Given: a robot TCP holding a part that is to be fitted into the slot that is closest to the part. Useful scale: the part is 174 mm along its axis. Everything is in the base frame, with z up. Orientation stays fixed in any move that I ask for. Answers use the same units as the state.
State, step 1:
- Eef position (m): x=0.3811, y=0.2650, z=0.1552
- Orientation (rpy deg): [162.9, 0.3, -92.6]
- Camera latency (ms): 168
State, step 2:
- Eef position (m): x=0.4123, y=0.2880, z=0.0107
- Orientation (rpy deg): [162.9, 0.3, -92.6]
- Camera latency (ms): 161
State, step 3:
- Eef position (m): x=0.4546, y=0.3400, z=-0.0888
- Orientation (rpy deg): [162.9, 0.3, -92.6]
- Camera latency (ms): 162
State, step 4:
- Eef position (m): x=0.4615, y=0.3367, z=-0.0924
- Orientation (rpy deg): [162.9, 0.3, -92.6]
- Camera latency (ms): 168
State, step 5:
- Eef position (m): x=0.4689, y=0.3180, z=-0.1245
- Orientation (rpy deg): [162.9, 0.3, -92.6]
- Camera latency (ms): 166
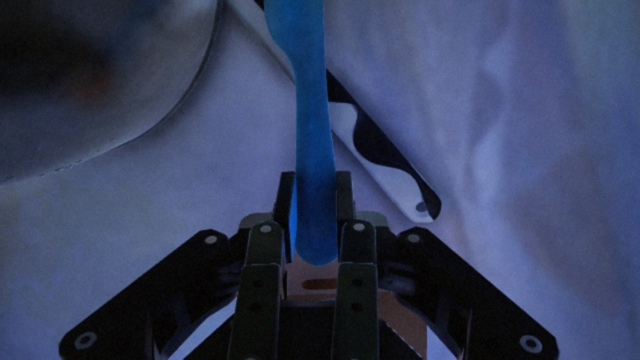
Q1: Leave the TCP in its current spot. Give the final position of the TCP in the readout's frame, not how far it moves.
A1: x=0.4689, y=0.3180, z=-0.1245

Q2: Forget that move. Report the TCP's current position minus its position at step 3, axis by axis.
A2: x=0.0143, y=-0.0220, z=-0.0357
